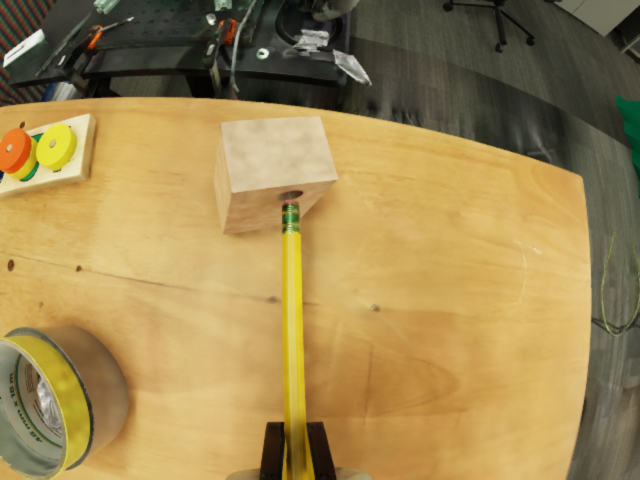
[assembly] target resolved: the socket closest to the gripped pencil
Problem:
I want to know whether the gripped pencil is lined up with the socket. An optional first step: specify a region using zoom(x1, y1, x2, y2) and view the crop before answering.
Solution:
zoom(250, 150, 350, 250)
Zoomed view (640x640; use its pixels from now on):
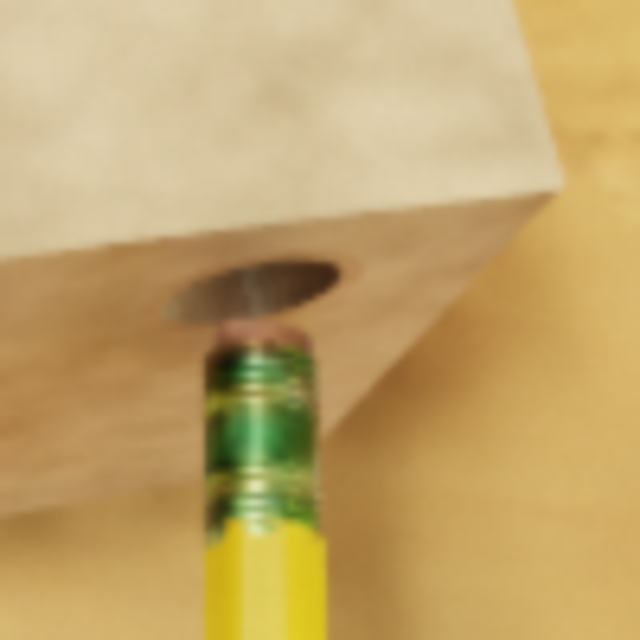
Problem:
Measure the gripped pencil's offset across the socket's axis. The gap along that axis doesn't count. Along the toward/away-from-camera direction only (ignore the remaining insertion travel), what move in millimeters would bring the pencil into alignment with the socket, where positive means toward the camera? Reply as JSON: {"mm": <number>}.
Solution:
{"mm": 4.0}
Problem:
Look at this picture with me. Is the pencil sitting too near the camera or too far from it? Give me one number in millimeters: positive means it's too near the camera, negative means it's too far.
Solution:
-4.0 mm
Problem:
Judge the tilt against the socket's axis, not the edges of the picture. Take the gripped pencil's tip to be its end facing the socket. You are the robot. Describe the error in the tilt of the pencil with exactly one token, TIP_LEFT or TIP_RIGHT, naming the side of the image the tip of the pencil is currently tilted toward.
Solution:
TIP_RIGHT
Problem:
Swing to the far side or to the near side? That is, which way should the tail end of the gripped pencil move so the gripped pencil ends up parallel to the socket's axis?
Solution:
Far side
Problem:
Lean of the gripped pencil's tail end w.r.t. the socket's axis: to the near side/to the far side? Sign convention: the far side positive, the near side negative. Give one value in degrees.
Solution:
-14
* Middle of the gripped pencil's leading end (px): [262, 321]
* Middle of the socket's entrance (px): [252, 293]
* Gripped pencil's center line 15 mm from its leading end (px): [262, 499]
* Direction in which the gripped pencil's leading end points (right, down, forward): [-0.04, -0.92, 0.39]
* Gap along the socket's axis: 1.1 mm
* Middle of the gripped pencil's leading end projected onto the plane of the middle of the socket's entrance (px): [258, 307]
